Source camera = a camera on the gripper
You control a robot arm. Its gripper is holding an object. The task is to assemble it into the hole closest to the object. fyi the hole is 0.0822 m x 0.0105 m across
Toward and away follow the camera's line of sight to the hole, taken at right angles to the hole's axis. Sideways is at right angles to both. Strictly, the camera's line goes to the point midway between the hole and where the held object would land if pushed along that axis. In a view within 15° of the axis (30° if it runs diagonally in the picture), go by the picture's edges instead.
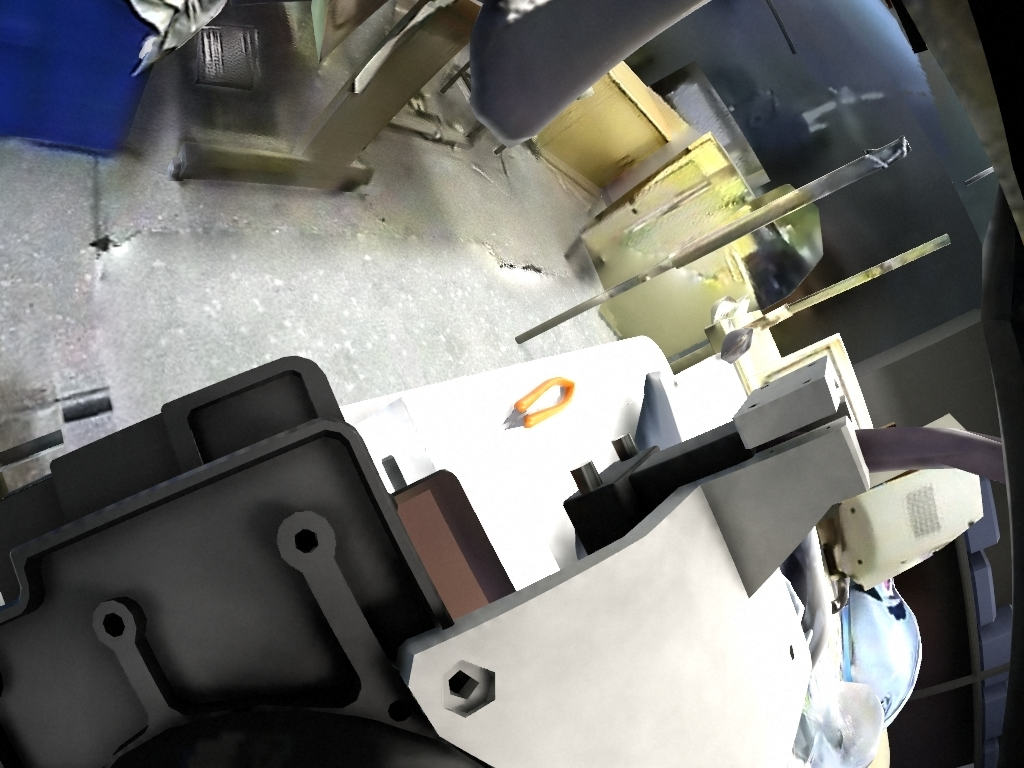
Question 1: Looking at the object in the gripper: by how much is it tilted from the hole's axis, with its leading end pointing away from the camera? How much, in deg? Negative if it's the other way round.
10
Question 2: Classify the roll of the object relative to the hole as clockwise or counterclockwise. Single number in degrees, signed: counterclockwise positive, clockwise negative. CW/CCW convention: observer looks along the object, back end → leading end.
2
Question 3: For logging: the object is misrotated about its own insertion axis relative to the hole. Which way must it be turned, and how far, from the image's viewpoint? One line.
clockwise 2 degrees
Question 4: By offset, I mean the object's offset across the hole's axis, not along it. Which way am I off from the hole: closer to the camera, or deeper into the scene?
Closer to the camera.
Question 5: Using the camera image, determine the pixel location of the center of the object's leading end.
[487, 551]
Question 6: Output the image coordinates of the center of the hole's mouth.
[424, 535]
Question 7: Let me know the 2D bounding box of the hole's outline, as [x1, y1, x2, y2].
[380, 453, 470, 609]
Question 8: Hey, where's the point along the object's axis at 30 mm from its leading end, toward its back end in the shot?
[451, 581]
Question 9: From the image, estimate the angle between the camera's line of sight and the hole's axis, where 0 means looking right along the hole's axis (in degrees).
52 degrees
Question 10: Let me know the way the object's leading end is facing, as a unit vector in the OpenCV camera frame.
[0.42, -0.12, 0.90]
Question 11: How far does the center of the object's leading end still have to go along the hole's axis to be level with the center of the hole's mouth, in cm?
0.14 cm
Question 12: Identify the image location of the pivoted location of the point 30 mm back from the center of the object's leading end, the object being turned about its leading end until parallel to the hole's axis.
[443, 585]
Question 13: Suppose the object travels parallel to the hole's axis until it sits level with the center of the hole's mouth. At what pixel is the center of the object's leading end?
[489, 549]
